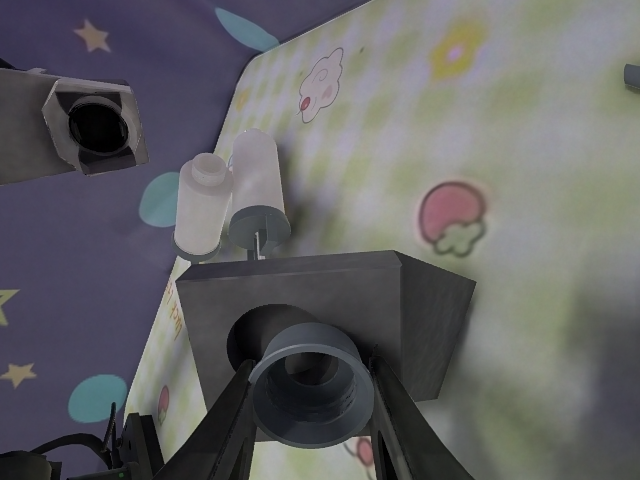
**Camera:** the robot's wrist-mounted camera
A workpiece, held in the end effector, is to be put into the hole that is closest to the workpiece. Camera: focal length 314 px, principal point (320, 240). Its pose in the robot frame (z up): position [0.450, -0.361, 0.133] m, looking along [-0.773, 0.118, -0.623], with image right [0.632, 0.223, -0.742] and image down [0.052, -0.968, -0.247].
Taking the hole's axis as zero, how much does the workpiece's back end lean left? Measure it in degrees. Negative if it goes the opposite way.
-0.6

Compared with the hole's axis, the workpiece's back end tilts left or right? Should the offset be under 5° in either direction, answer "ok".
ok

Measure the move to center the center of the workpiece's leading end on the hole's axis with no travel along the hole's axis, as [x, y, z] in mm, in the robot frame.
[-6.0, 0.8, 9.2]

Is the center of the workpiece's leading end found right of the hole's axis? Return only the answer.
yes

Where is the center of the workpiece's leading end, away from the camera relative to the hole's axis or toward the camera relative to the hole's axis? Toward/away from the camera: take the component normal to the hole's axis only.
away

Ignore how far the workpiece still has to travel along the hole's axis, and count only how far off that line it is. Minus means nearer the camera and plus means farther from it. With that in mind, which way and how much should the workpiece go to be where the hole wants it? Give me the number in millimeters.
-2 mm

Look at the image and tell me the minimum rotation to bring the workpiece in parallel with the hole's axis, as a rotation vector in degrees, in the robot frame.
[0, 0, 0]
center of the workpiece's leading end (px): (311, 363)
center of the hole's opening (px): (279, 351)
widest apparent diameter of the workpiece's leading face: 96 px
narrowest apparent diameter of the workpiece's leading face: 80 px
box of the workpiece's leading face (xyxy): [263, 320, 359, 401]
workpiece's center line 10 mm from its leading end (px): (311, 386)
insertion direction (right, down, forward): [0.01, -0.31, 0.95]
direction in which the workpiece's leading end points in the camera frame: [0.00, -0.30, 0.95]
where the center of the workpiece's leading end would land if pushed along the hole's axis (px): (312, 360)
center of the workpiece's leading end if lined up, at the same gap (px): (279, 353)
